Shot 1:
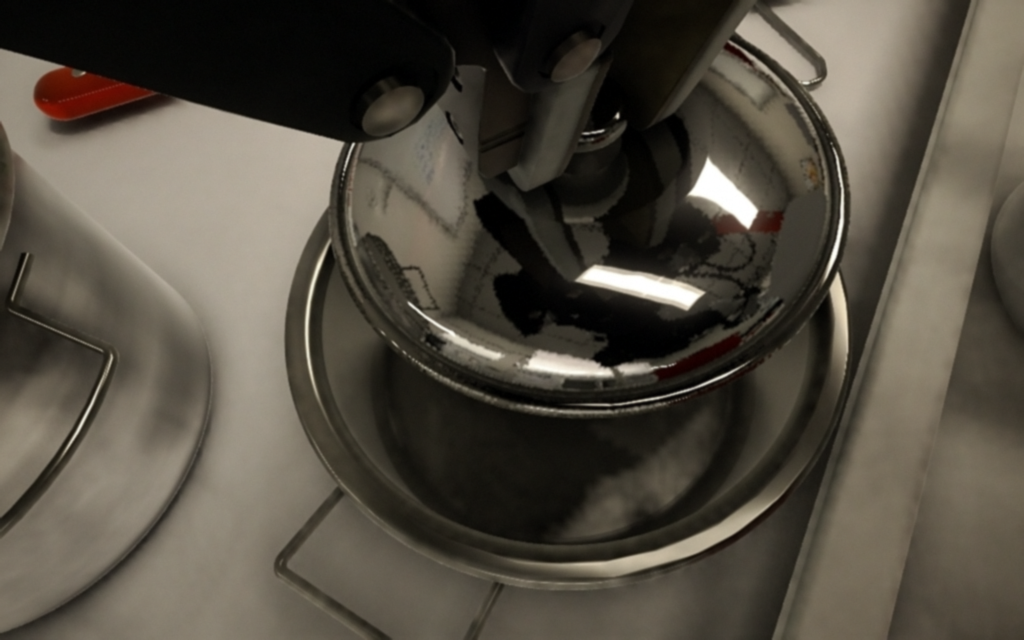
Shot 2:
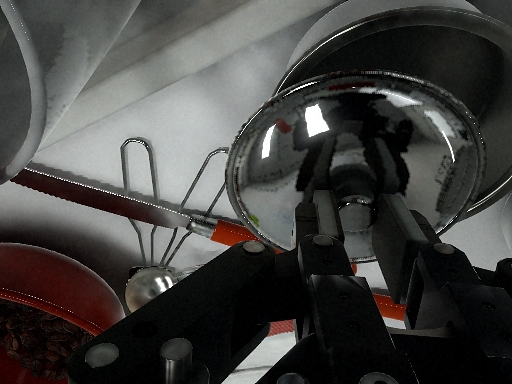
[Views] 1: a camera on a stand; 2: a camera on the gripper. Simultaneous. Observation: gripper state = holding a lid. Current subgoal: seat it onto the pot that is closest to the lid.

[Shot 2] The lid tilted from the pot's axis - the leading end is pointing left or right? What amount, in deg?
left, 1°

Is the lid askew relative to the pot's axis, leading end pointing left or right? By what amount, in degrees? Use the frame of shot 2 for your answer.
left, 1°

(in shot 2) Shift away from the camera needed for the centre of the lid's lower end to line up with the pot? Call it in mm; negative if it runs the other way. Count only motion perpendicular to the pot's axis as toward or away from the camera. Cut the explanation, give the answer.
-10.8
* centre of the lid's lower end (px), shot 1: (578, 178)
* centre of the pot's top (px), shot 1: (557, 283)
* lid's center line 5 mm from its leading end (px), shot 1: (578, 160)
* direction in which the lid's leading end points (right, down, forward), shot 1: [0.09, 0.45, 0.89]
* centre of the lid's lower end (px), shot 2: (350, 181)
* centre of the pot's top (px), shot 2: (400, 146)
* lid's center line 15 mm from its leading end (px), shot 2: (354, 209)
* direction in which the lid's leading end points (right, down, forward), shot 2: [0.06, -0.69, 0.72]
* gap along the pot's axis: 2.6 mm
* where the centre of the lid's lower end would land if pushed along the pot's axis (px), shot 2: (350, 176)
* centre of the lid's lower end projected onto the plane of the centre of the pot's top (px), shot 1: (577, 187)

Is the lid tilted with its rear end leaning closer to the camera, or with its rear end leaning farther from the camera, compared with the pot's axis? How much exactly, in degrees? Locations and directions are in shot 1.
closer, 1°
